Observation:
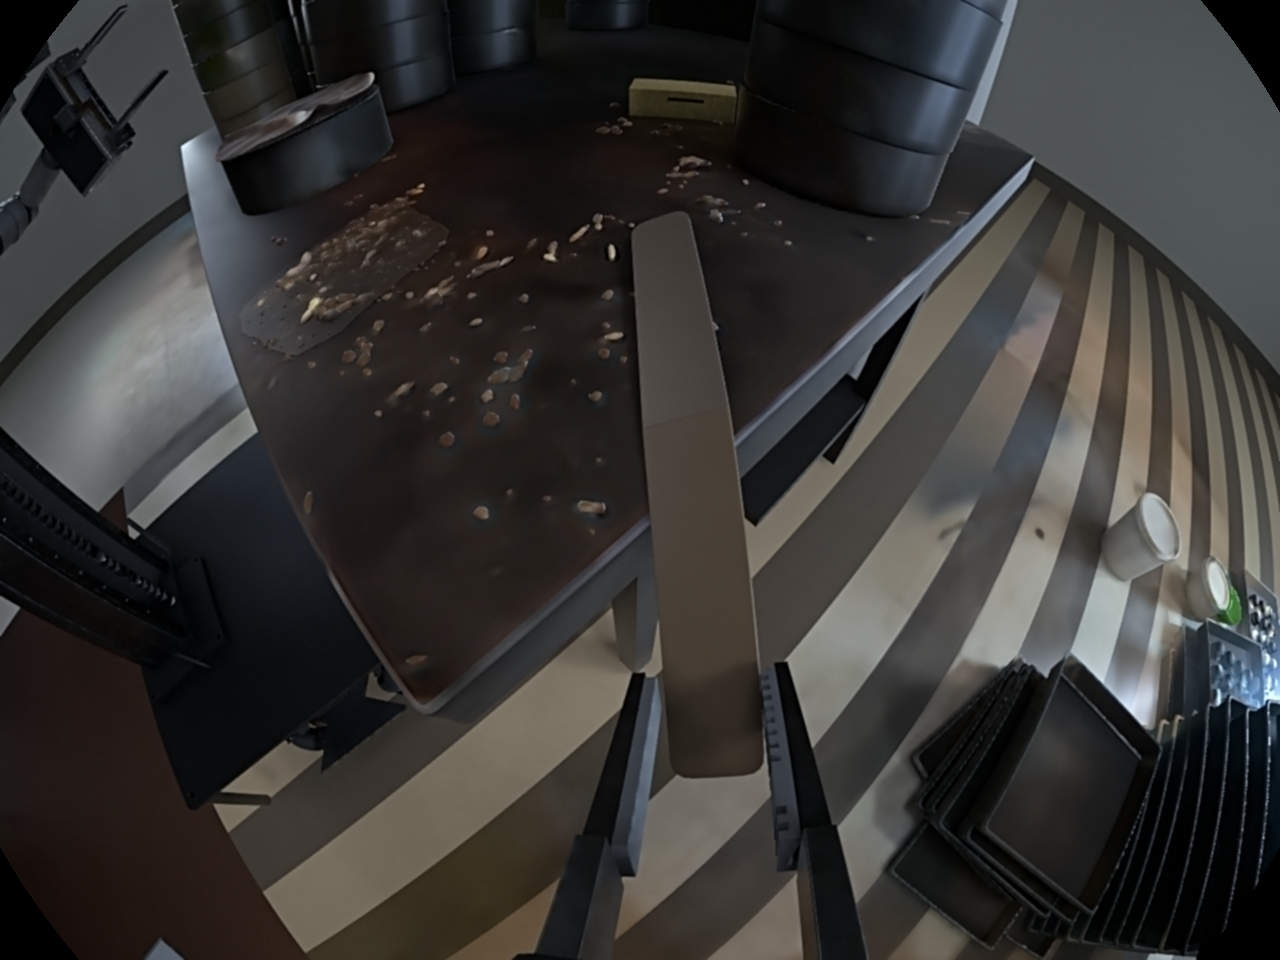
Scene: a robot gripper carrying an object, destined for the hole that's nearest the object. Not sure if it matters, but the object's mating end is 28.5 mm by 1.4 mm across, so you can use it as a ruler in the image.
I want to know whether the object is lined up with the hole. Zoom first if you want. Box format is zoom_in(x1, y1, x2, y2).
zoom_in(420, 20, 790, 390)
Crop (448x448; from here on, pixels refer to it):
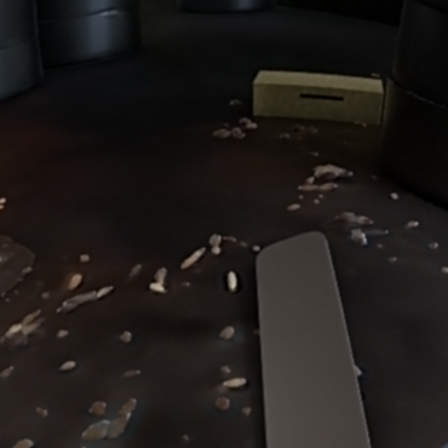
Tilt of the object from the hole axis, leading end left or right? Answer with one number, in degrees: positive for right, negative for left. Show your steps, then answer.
Leading end at [289, 239]
50 mm back along its center line: [300, 322]
If it were straight, that would be at [275, 310]
The difference has a component of 27.0 px right
At about 3.03 px/mm, that's 27.0 / 3.03 = 8.9 mm
Its rear end leans asin(8.9 / 50) = 10° that way, so its leading end points left
Answer: -10
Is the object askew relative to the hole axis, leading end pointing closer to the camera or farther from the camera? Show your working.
Leading end at [289, 239]
50 mm back along its center line: [300, 322]
If it were straight, that would be at [275, 310]
The difference has a component of 8.6 px farther from the camera
At about 2.38 px/mm, that's 8.6 / 2.38 = 3.6 mm
Its rear end leans asin(3.6 / 50) = 4° that way, so its leading end points closer to the camera
Answer: Closer
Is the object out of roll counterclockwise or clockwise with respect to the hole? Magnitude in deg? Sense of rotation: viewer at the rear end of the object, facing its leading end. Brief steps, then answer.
Across its leading end, its midline runs from [262, 248] to [316, 230]
Matched to the hole, that would run from [260, 240] to [317, 239]
So it's rolled about 23° counterclockwise
Answer: 23 deg counterclockwise
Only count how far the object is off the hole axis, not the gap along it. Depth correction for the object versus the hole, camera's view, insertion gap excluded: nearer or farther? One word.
farther
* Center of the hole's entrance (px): [321, 97]
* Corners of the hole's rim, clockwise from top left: [299, 93], [344, 97], [343, 101], [299, 97]
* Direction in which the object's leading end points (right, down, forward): [-0.05, -0.90, 0.44]
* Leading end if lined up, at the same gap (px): [295, 245]
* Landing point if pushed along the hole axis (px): [318, 93]
